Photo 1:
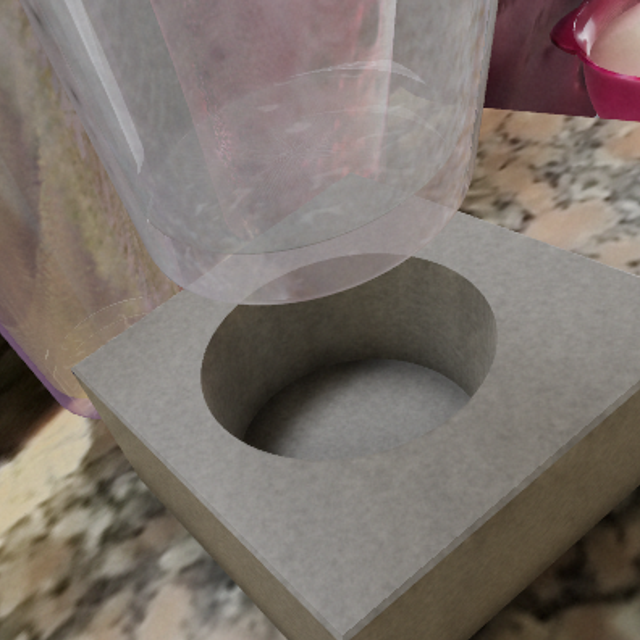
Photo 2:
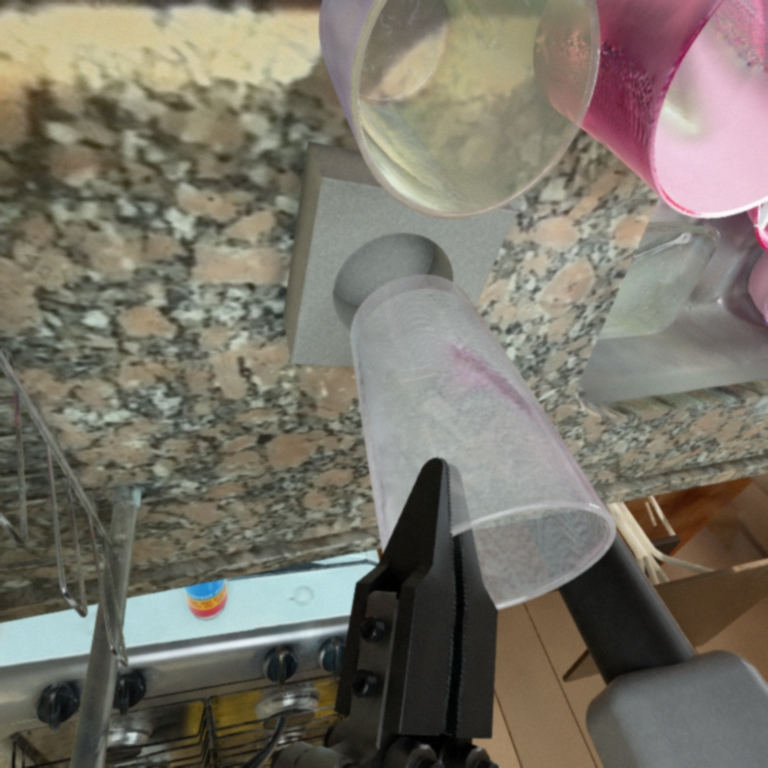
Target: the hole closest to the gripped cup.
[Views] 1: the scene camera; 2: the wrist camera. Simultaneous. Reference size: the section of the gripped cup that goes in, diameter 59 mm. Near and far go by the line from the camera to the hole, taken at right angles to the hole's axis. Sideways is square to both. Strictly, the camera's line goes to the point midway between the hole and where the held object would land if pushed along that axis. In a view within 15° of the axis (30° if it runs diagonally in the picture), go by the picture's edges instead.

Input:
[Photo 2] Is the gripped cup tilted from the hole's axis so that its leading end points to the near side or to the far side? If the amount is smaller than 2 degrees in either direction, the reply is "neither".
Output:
neither

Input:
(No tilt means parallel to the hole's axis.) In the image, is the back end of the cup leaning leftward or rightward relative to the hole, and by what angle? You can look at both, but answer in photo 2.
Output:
Leftward, 3°

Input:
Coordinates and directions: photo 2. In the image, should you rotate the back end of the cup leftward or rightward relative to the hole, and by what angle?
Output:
Rightward, 3°

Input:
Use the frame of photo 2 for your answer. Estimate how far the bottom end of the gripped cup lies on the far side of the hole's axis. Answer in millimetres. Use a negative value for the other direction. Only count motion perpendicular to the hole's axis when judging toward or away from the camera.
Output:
-3

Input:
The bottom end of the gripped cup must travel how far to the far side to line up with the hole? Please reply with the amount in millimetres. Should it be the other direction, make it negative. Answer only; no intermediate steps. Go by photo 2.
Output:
+3

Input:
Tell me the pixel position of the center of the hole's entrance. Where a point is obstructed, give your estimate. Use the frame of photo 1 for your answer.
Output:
[339, 345]

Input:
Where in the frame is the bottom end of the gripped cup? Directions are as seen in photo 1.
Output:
[301, 198]

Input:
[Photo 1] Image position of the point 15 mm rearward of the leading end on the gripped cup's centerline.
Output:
[284, 107]

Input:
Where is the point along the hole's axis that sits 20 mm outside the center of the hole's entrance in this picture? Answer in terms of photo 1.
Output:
[326, 263]

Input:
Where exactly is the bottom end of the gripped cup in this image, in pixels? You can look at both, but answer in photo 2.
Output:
[411, 325]

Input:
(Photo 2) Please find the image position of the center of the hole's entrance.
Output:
[394, 291]

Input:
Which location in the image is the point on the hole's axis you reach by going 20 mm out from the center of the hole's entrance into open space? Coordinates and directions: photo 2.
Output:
[404, 314]

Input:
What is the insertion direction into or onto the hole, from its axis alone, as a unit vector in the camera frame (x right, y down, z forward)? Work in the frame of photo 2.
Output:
[-0.23, -0.66, 0.71]

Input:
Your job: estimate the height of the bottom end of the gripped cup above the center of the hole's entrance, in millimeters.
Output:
33

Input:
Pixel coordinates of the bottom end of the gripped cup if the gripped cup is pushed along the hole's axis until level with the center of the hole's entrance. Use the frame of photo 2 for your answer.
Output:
[393, 287]

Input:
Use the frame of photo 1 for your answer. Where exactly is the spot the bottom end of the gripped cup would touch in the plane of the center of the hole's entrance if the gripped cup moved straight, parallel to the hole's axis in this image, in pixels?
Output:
[327, 344]

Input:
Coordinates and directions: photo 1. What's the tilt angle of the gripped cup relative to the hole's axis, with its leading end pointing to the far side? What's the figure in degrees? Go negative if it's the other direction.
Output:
+3

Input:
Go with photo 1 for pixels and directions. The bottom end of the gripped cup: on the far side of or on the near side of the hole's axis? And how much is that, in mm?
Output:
1 mm to the far side

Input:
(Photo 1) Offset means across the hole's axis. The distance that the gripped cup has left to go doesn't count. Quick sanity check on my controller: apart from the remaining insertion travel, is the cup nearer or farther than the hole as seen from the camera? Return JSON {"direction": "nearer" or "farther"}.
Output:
{"direction": "farther"}
